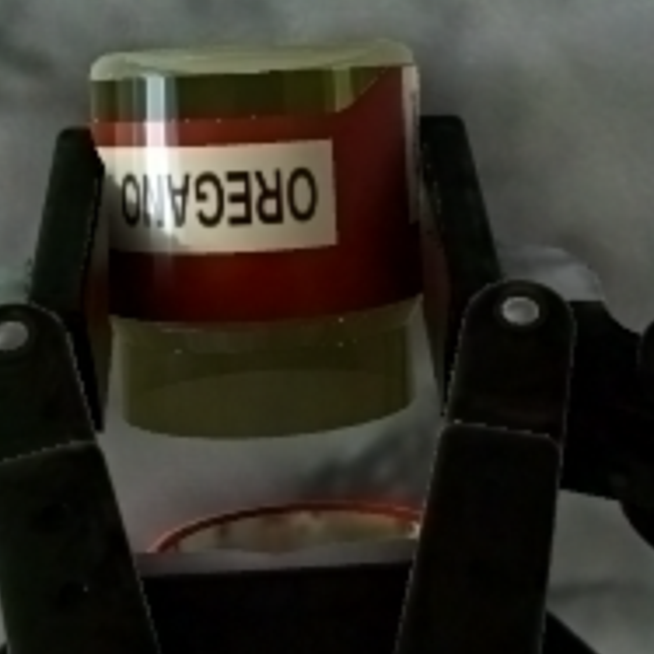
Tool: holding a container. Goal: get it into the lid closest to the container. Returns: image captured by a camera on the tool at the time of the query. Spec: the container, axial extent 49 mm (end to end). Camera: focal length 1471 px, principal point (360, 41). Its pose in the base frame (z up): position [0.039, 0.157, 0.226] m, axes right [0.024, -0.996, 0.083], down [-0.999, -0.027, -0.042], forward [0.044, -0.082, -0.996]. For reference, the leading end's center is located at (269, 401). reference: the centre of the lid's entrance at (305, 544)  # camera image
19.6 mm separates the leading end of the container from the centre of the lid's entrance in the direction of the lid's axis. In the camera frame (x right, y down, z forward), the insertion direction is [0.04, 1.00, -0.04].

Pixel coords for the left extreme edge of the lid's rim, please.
(155, 553)
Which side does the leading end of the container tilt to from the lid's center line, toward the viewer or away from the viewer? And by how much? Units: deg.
away, 2°
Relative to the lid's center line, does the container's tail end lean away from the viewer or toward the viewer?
toward
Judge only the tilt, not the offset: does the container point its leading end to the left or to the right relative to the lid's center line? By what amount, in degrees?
right, 1°
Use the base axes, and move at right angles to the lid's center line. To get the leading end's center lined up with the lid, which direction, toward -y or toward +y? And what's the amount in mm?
-y, 4.2 mm
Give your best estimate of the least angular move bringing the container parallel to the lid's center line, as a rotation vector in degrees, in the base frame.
[0, 2, -1]
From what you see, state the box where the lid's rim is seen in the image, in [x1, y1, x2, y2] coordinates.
[155, 503, 454, 595]
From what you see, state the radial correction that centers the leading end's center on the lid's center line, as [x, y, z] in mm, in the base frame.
[0.3, -4.2, 0.2]
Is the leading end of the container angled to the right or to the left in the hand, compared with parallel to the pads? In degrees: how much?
right, 1°
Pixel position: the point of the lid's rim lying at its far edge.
(302, 503)
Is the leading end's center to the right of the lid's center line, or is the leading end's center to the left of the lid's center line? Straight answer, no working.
left
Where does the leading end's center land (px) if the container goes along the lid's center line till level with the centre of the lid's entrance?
(274, 546)
